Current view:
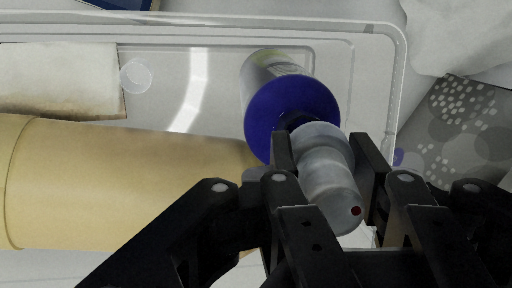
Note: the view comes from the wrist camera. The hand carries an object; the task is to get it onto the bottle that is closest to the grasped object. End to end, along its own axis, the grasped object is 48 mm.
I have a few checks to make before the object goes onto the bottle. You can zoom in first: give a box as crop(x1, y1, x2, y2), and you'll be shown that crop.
crop(230, 80, 390, 240)
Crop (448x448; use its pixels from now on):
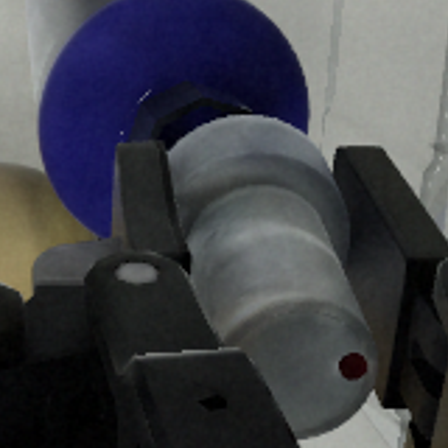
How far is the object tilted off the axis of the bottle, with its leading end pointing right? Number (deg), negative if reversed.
6
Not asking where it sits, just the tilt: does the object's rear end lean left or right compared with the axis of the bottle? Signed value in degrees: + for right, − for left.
-6
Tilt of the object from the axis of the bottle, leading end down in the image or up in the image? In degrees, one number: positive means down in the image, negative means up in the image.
-5
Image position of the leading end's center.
[240, 200]
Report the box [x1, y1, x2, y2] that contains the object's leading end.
[148, 114, 332, 282]
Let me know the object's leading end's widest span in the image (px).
187 px
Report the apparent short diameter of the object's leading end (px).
165 px
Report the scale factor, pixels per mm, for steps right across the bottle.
5.8
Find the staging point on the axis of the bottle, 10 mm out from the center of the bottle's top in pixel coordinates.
[221, 181]
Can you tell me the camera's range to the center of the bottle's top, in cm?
19.3 cm
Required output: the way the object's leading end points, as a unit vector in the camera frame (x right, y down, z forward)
[-0.04, -0.39, 0.92]
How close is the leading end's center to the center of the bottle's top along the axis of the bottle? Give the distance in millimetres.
19.4 mm
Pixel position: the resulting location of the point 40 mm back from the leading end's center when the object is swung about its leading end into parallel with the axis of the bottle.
[336, 311]
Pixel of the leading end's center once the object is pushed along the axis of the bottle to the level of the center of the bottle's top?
[207, 162]
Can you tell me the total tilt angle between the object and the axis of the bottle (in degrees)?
8 deg
